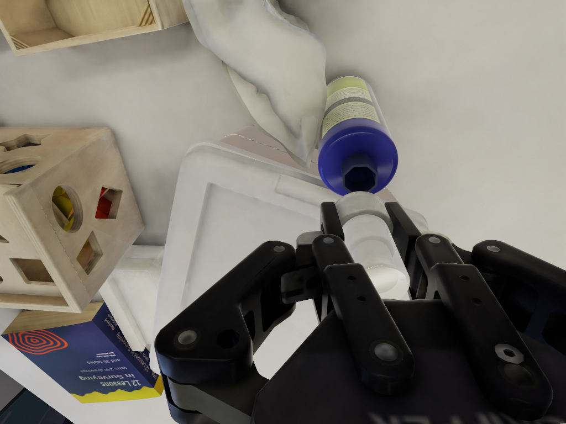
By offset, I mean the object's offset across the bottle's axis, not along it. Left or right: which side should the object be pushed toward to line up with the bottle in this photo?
right

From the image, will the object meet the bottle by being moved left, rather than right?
No

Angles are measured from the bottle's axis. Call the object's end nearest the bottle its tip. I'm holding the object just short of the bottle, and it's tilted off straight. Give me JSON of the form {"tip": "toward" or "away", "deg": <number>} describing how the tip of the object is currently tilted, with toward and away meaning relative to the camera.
{"tip": "away", "deg": 3}

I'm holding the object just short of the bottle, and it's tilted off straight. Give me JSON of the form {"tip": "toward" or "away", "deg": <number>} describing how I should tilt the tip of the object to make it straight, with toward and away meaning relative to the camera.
{"tip": "toward", "deg": 3}

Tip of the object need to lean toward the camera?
Yes

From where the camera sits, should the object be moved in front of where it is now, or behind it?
behind

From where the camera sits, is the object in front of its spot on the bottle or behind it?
in front

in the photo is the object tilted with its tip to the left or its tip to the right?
left
